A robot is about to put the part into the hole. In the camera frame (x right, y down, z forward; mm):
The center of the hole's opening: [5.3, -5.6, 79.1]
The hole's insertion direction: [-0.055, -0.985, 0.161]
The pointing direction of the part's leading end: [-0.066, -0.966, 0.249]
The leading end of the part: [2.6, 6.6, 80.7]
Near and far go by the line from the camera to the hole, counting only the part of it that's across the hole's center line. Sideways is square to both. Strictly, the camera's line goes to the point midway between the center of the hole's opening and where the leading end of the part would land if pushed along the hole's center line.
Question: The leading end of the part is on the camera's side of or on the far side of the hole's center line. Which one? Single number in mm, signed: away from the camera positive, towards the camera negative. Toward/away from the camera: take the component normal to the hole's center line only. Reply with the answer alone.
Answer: 3.4

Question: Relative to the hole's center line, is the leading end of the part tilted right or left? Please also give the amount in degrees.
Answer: Left, 1°

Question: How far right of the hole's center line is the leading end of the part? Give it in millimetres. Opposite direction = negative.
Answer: -3.5

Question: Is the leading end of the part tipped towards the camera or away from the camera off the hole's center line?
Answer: Away
